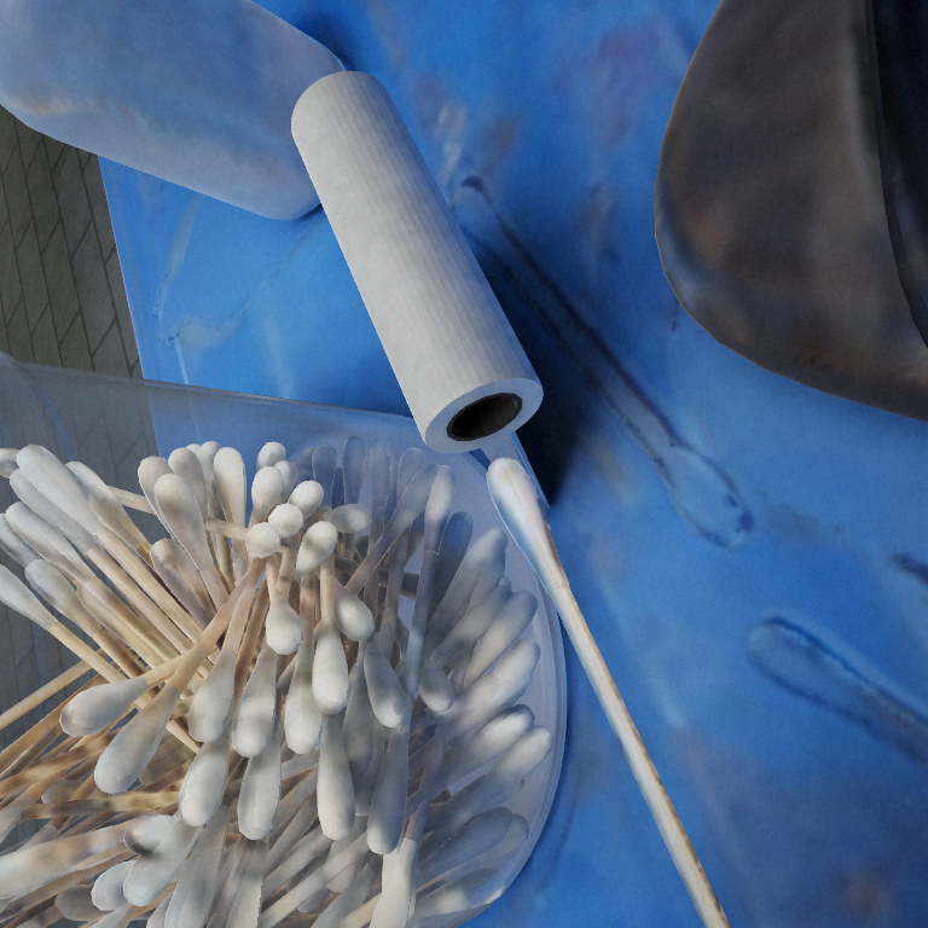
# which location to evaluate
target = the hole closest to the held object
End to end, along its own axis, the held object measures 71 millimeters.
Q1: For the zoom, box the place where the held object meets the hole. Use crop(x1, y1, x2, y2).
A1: crop(300, 300, 690, 690)
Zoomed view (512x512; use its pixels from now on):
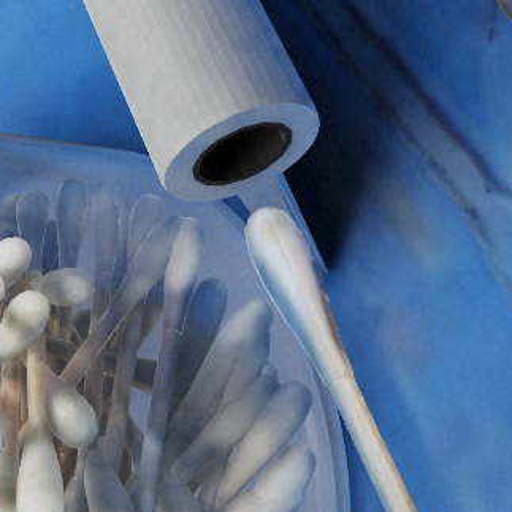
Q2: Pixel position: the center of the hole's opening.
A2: (242, 155)
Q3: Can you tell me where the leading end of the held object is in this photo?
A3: (260, 211)
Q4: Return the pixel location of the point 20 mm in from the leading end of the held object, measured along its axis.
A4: (369, 444)
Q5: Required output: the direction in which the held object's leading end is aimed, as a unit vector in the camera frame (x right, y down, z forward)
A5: [-0.37, -0.83, 0.41]
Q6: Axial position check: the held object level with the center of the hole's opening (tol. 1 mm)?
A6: no
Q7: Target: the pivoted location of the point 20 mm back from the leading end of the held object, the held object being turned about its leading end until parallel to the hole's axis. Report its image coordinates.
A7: (370, 444)
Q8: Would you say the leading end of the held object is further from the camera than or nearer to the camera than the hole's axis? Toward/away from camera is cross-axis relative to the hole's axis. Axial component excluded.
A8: further
